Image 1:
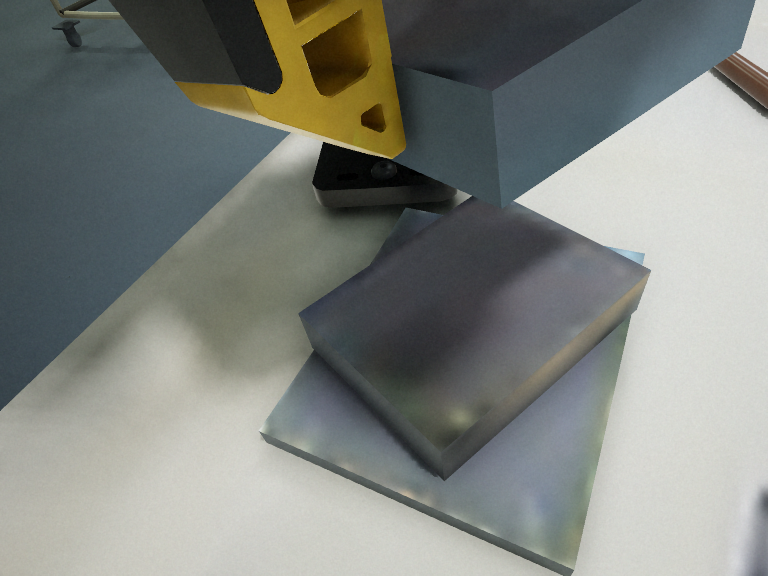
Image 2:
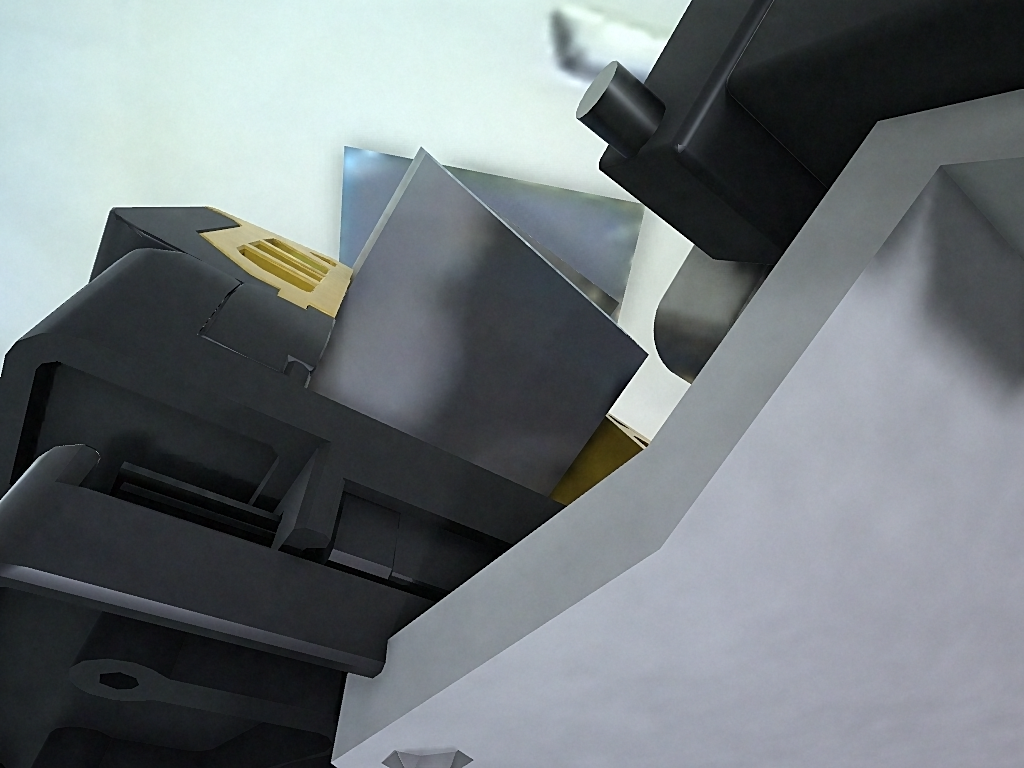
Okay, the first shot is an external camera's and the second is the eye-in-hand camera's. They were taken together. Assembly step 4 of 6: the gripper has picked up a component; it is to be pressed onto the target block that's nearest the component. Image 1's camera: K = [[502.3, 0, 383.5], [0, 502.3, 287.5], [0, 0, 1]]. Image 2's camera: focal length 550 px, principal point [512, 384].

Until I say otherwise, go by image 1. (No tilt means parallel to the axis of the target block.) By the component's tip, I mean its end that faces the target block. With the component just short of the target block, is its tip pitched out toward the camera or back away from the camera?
Back away from the camera
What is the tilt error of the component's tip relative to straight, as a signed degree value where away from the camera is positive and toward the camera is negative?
+3°
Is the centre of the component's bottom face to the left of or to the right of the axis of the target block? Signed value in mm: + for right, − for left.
5.4
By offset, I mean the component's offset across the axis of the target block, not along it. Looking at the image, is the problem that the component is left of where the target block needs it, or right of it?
It's right of it.
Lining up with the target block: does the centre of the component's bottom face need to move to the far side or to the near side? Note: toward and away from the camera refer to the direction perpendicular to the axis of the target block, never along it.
near side
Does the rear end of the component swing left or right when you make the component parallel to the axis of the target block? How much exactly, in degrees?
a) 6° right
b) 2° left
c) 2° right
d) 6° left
a
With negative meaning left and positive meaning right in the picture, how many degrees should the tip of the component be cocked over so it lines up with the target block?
-6°
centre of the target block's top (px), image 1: [470, 292]
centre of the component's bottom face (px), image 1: [493, 86]
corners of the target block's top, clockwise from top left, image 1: [297, 312], [487, 184], [651, 270], [443, 461]
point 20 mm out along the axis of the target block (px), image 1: [470, 247]
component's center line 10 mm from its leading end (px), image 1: [490, 45]
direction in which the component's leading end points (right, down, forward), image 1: [0.23, 0.62, 0.75]
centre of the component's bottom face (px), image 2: [461, 353]
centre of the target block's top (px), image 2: [478, 310]
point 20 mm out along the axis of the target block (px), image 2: [481, 324]
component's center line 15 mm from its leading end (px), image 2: [468, 377]
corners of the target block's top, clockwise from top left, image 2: [421, 155], [625, 300], [524, 437], [323, 322]
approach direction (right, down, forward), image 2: [-0.12, -0.36, 0.93]
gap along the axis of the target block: 65.3 mm
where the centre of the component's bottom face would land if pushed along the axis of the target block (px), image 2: [456, 300]
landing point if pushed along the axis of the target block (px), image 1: [487, 275]
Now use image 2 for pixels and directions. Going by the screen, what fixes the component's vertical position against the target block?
Bring it lower
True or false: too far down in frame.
False
